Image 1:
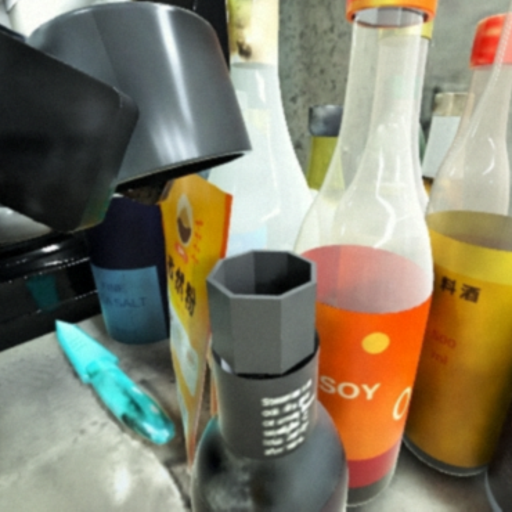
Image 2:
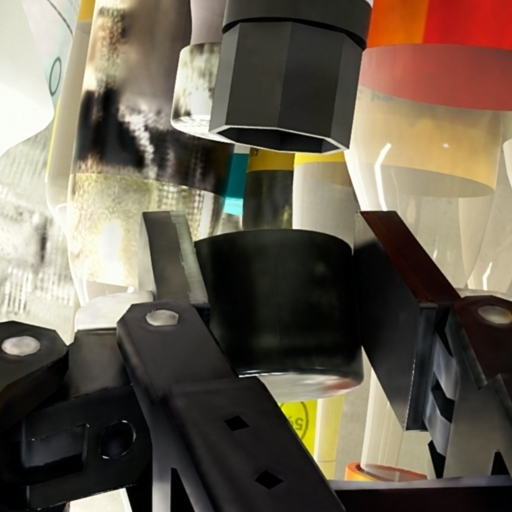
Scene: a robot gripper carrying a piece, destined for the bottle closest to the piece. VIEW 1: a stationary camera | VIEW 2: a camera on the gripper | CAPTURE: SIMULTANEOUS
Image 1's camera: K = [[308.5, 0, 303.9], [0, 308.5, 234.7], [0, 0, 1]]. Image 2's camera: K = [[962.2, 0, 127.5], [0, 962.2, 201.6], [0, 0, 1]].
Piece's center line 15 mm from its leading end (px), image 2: [266, 337]
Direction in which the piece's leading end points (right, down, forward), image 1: [0.27, 0.94, 0.22]
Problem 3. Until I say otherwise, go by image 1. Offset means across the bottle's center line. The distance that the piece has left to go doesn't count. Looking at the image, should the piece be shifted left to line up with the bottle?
No
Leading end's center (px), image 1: [175, 174]
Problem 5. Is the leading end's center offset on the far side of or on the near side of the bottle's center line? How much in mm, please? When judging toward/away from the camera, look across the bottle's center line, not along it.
Near side, 1 mm
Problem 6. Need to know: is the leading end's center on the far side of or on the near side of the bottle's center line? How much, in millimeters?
Near side, 1 mm
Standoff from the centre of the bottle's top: 25 mm
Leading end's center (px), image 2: [259, 256]
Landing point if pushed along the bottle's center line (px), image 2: [278, 124]
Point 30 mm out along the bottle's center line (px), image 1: [261, 148]
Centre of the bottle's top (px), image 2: [277, 140]
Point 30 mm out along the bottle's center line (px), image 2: [256, 286]
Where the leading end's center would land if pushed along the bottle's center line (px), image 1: [188, 280]
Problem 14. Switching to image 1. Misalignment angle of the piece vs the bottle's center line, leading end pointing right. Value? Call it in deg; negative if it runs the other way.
15
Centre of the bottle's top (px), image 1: [264, 270]
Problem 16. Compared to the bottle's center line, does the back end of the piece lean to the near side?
No
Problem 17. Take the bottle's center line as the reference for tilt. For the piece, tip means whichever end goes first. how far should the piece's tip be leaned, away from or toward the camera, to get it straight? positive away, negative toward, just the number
+12°
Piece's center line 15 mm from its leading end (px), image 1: [147, 100]
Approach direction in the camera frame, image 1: [-0.02, 0.94, 0.35]
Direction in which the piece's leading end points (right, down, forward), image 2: [-0.03, -0.94, 0.34]
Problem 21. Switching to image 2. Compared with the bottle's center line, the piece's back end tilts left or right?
Right
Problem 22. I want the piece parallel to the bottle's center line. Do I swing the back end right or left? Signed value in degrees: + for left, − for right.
12
